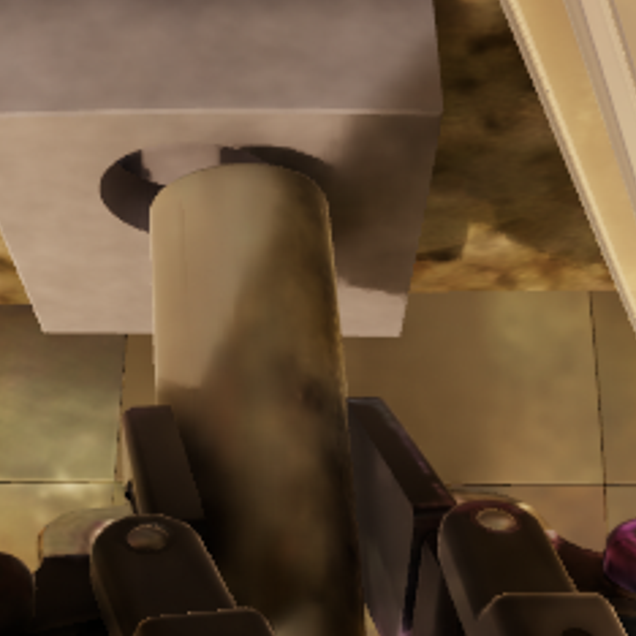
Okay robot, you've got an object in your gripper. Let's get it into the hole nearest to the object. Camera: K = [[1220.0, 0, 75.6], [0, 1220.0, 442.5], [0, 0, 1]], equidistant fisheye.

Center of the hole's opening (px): (194, 194)
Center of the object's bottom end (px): (238, 208)
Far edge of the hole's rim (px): (194, 240)
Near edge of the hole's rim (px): (194, 141)
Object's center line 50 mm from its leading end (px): (258, 520)
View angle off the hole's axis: 59°
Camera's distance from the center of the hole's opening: 19.5 cm
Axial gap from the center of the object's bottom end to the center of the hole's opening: 4 mm
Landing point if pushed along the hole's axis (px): (238, 184)
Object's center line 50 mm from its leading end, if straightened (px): (228, 520)
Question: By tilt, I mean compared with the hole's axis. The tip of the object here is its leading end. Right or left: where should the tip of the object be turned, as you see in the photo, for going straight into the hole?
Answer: right
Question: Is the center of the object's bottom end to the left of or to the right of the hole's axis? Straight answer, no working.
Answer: Right
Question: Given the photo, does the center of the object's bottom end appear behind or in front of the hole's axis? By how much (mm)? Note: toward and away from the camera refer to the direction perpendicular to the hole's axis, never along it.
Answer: In front, 4 mm
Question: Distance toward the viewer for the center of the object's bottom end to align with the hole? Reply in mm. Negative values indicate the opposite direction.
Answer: -4
